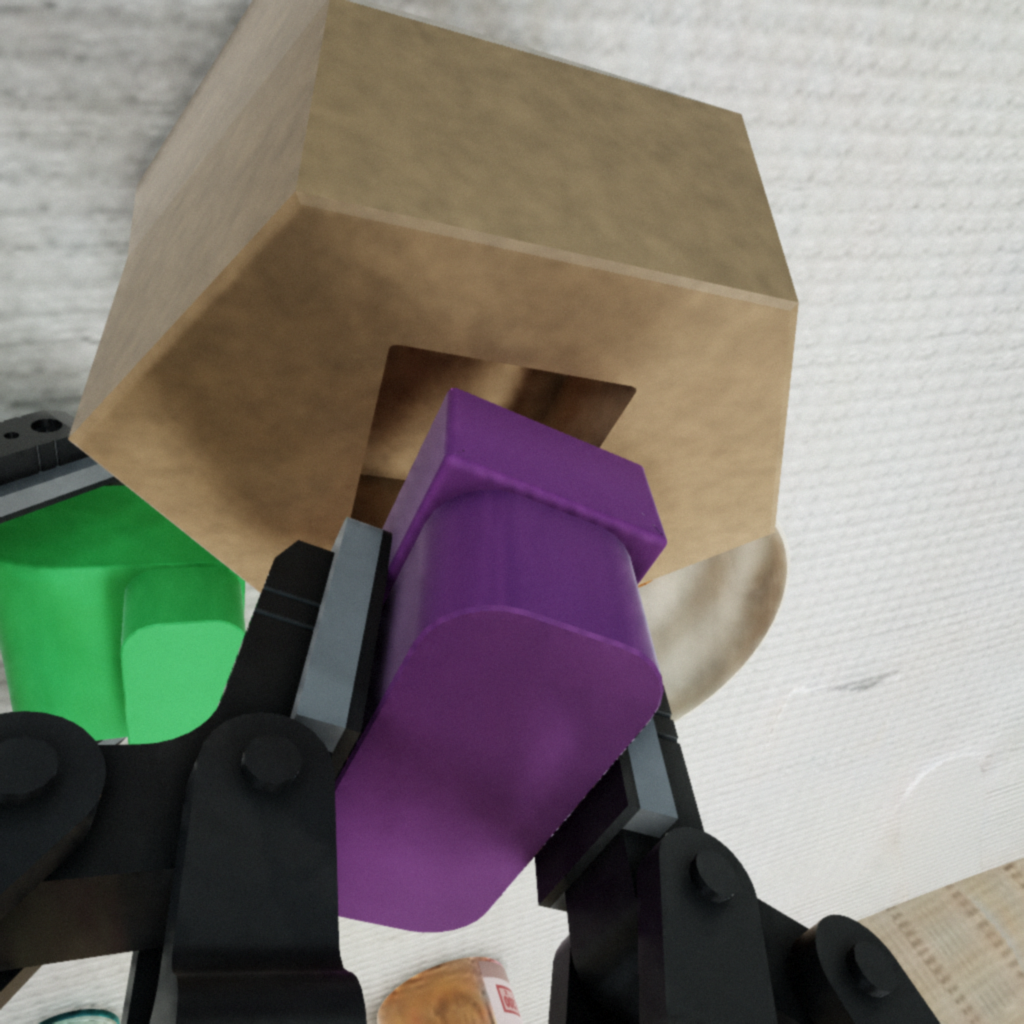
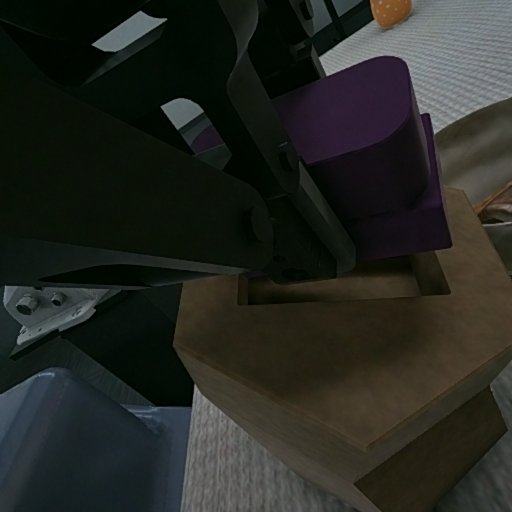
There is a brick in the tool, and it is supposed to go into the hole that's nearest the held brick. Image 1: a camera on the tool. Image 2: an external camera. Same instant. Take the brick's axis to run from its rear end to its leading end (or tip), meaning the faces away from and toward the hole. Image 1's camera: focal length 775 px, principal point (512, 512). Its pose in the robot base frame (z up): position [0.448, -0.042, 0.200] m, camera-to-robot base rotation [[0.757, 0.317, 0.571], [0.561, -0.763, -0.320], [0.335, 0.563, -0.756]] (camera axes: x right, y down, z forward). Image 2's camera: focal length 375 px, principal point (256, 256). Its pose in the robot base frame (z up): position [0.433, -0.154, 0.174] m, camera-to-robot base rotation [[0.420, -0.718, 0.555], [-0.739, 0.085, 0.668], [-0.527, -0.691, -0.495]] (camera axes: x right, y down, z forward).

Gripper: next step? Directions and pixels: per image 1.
Tilt the brick's rear end 24.6 deg to the far side, pivoting on its leading end. Roll it 10.3 deg counterclockwise, as seen from its rear end. Then slide it straight in.

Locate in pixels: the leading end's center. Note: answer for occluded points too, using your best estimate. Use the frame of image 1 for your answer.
(461, 586)

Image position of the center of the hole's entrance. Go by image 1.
(463, 494)

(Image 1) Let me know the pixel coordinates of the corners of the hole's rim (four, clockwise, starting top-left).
(389, 343), (639, 387), (507, 586), (338, 569)

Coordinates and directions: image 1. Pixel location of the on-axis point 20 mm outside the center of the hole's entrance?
(462, 600)

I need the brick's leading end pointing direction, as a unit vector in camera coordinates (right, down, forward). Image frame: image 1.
[-0.04, -0.57, 0.82]

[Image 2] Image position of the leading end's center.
(335, 222)

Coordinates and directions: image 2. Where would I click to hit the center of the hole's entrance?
(334, 257)

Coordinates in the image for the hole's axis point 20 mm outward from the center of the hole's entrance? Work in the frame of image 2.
(337, 216)

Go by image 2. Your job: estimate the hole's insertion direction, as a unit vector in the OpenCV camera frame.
[0.11, 0.65, 0.75]

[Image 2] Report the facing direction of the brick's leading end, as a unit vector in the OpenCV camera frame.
[0.50, 0.48, 0.72]

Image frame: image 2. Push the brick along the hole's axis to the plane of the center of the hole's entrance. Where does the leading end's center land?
(333, 258)

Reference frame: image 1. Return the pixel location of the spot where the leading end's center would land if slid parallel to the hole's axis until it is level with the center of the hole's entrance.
(462, 492)

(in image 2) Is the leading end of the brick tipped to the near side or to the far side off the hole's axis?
far side

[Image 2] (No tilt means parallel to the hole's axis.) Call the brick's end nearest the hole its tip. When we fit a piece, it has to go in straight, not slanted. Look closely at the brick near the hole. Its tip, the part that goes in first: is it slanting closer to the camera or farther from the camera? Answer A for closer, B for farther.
B
